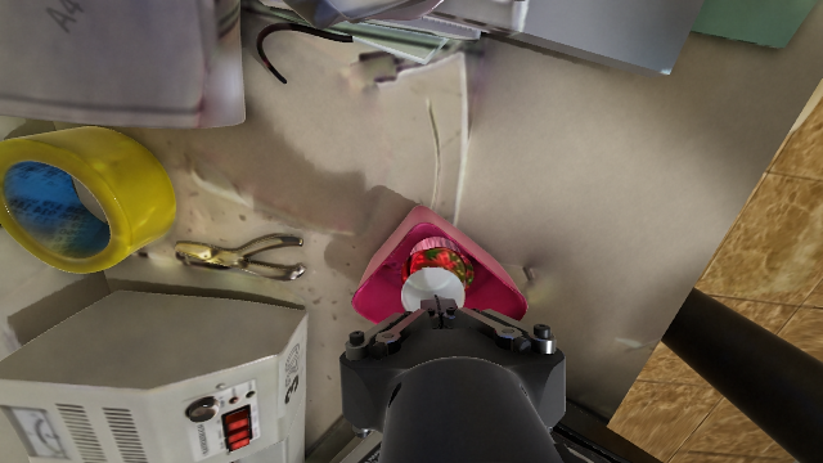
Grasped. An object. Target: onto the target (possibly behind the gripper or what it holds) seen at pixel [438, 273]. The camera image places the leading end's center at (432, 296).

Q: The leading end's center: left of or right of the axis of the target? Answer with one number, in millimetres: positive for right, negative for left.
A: -8.1
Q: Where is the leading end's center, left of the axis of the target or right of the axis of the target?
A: left
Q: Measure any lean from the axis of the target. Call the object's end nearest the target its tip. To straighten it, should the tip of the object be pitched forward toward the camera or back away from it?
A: The tip should be pitched forward toward the camera.
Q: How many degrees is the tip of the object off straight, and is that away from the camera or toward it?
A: 8°, away from the camera
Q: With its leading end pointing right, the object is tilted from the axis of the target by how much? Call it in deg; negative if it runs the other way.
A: 0
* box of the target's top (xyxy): [409, 248, 466, 297]
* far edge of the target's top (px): (442, 297)
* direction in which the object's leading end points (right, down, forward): [0.02, -0.25, 0.97]
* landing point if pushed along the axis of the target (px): (430, 276)
